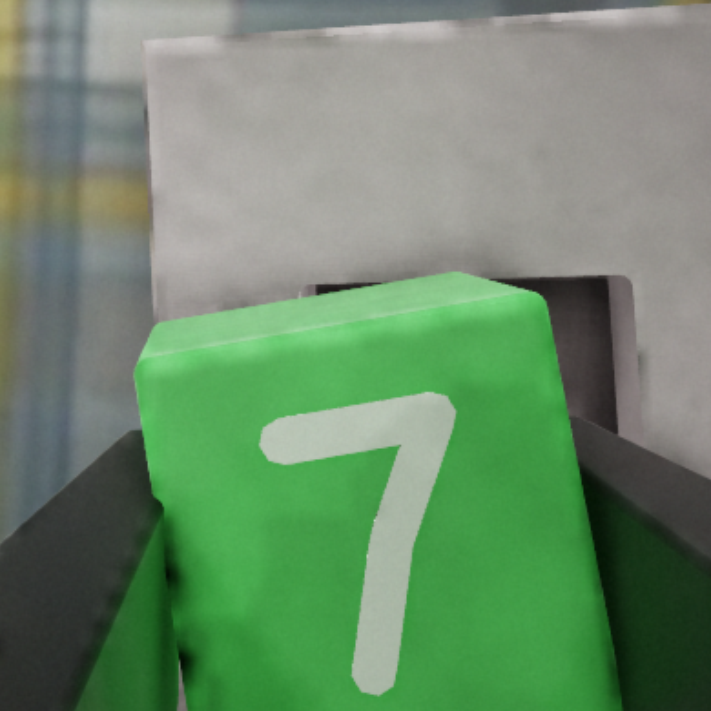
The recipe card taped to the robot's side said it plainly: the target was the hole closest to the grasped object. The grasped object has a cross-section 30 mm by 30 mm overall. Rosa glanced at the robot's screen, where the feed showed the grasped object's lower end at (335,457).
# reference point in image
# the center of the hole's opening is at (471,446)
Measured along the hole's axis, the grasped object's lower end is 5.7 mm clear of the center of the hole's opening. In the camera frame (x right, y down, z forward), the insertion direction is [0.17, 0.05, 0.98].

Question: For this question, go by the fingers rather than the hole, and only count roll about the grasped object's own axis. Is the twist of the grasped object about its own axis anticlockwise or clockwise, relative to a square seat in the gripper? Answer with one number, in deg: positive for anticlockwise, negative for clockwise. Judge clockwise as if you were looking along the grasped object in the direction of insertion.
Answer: 8
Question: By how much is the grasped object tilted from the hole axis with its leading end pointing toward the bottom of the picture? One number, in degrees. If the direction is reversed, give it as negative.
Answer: 3
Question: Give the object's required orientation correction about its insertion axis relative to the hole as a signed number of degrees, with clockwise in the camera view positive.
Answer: 7°
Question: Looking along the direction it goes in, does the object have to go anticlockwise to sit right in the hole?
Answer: No
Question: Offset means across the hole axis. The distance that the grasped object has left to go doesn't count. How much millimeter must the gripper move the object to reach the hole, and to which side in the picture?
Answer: 13 mm to the right
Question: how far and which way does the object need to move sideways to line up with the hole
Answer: 13 mm right
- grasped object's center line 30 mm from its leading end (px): (378,542)
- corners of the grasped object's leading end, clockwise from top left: (149,322), (463,268), (524,594), (203,651)
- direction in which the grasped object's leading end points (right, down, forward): [0.00, 0.10, 0.99]
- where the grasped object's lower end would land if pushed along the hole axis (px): (339,442)
